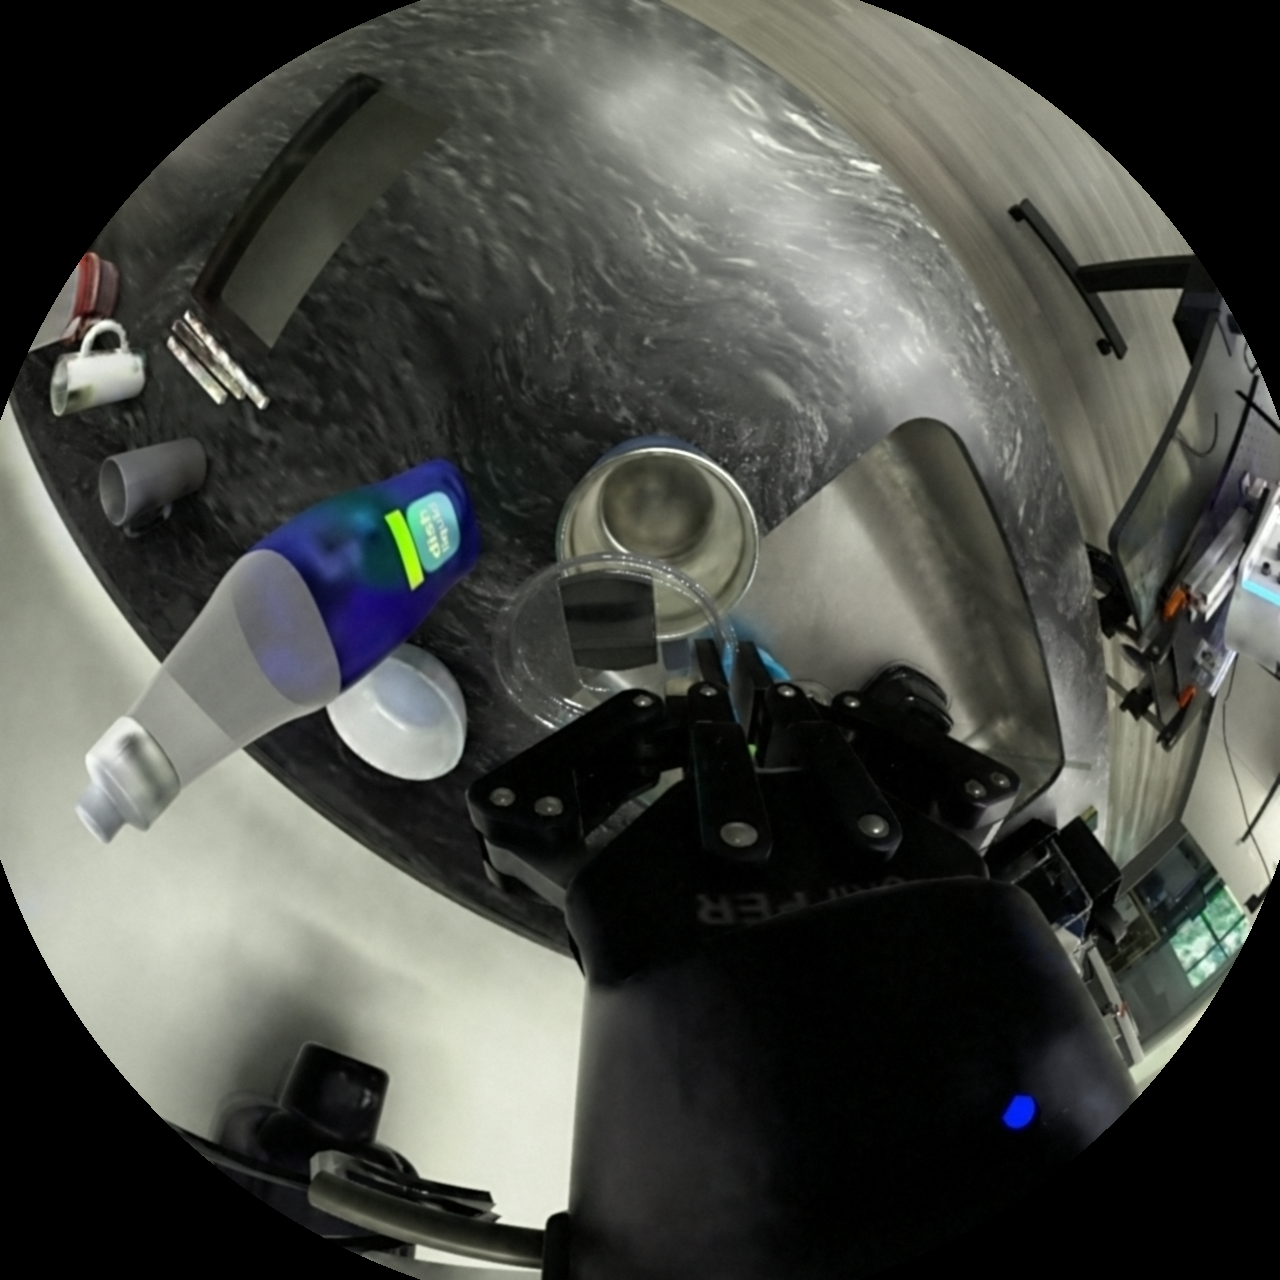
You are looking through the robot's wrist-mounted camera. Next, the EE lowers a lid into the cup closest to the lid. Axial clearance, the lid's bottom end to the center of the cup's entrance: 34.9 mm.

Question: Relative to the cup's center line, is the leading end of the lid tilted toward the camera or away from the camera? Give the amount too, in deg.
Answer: Toward, 10°
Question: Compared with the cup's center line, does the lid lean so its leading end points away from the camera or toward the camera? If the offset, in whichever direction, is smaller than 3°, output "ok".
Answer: Toward
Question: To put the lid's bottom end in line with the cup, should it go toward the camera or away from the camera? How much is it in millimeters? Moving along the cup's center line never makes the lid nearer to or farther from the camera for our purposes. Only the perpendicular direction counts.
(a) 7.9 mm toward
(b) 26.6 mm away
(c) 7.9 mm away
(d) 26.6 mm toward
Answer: d
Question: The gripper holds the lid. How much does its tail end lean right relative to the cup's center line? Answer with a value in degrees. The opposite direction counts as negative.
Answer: 0
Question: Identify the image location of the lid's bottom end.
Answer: [616, 642]
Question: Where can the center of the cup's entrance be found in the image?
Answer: [658, 550]
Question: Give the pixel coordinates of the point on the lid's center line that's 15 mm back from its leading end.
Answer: [613, 667]
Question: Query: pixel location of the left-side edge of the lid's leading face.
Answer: [515, 637]
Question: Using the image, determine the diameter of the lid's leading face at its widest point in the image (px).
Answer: 206 px
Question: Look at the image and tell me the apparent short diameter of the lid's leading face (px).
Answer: 163 px
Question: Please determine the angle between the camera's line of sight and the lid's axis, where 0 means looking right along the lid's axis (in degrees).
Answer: 39°
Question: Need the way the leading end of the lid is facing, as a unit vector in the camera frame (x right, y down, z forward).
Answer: [0.03, -0.62, 0.79]
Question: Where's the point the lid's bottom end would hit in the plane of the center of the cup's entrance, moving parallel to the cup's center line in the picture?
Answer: [620, 605]
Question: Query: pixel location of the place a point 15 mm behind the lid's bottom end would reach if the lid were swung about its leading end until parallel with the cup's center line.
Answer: [613, 661]
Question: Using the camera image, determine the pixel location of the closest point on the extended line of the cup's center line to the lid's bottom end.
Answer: [661, 578]
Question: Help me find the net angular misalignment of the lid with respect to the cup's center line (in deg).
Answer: 10°
